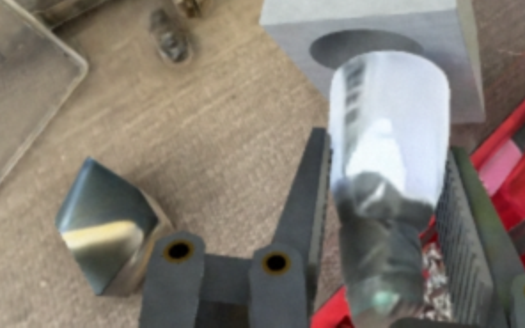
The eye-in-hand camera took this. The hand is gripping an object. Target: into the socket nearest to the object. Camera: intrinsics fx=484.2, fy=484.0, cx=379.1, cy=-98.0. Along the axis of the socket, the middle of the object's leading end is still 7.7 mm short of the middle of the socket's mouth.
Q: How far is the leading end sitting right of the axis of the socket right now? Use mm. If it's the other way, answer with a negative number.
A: 9.3

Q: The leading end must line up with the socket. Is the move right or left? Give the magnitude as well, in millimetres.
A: left, 9.3 mm

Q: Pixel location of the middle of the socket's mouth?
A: [366, 53]

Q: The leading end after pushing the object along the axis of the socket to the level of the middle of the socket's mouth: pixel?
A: [390, 57]

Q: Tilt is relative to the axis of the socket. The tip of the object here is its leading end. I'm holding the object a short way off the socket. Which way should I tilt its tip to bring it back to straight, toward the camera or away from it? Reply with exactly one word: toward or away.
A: toward

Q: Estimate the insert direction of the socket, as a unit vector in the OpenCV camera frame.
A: [0.04, -0.75, 0.66]

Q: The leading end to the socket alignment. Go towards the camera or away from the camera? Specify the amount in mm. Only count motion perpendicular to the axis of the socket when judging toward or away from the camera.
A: towards, 2.5 mm

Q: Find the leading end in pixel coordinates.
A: [390, 77]

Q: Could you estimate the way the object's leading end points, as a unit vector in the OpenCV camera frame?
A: [0.05, -0.64, 0.76]

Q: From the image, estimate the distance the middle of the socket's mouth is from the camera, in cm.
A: 19.6 cm

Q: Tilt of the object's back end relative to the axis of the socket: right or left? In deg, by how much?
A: 0 degrees
